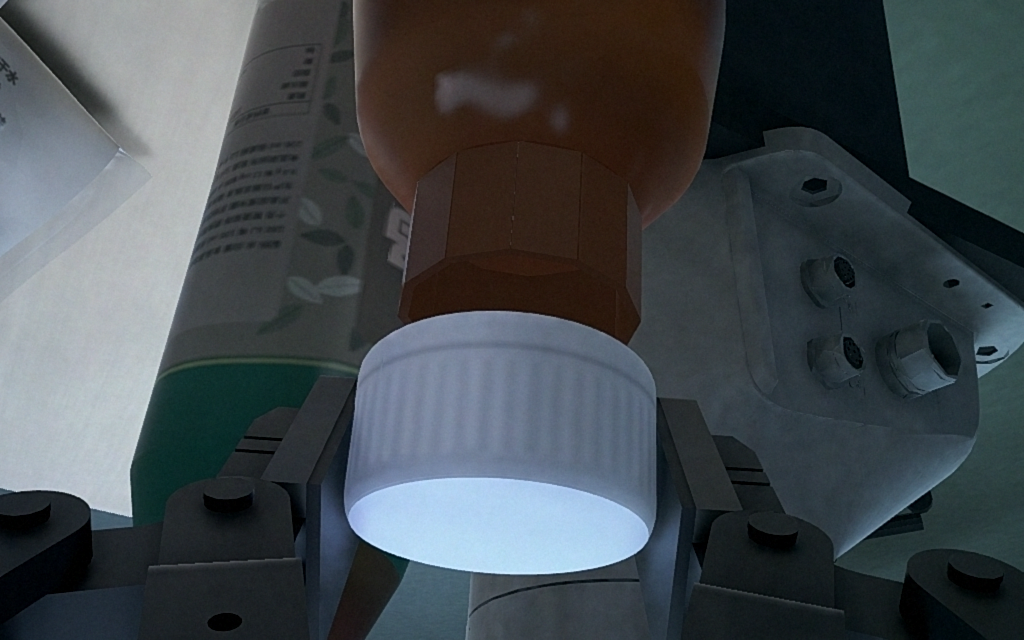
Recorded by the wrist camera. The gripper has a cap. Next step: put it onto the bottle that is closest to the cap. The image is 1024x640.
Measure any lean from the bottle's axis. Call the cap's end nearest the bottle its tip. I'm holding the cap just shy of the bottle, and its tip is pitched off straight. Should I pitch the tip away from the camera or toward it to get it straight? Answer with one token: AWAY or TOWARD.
AWAY
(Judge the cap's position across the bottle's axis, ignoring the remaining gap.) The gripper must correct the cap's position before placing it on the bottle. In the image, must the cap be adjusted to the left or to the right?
To the right
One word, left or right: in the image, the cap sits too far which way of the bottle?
left
